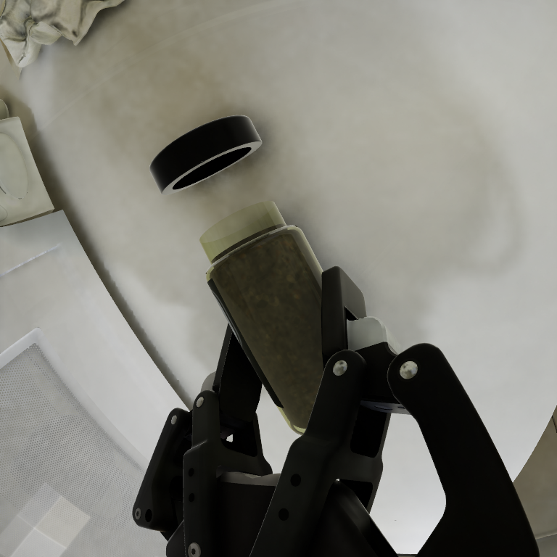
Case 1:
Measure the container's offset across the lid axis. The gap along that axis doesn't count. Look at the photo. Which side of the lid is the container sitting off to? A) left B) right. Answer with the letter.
A
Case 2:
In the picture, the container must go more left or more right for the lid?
More right
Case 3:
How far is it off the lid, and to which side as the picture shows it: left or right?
0.9 mm to the left
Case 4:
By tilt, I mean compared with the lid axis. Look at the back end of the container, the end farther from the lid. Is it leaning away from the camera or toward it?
Toward it
